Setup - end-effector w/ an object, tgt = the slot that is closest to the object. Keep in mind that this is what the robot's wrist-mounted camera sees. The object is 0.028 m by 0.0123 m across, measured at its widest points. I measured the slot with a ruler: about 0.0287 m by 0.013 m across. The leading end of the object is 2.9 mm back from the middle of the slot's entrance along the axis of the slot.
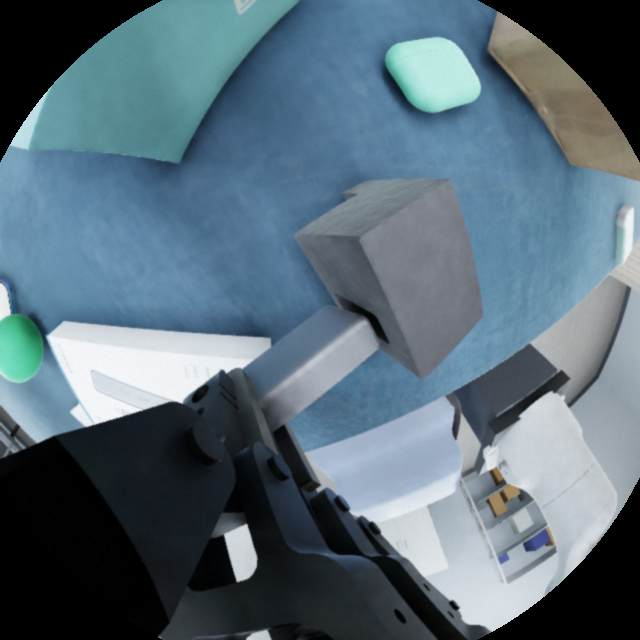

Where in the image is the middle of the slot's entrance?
[359, 316]

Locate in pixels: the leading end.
[353, 321]

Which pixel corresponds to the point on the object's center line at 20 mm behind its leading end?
[307, 358]

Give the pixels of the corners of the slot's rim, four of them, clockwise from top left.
[333, 292], [376, 315], [391, 345], [348, 316]

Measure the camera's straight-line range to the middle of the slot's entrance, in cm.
8.5 cm

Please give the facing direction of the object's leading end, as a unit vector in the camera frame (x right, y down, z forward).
[0.78, -0.59, 0.20]

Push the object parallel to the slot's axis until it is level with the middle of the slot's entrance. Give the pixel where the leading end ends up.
[360, 316]

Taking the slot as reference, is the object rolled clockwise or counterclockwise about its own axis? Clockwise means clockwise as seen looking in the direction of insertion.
Counterclockwise

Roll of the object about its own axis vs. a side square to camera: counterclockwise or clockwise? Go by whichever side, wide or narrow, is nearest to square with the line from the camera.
Clockwise

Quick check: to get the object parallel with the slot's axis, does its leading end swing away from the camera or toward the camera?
Toward

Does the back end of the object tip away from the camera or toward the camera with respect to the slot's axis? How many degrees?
5 degrees toward

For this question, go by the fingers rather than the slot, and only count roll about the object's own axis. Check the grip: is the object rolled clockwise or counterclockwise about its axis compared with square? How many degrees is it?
7 degrees counterclockwise

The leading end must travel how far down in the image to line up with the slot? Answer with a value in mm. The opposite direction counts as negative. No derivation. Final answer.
0

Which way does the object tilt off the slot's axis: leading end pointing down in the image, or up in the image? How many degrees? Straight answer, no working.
0 degrees

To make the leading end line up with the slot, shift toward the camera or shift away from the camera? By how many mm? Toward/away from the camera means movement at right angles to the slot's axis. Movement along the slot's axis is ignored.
0 mm

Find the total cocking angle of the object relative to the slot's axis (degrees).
5
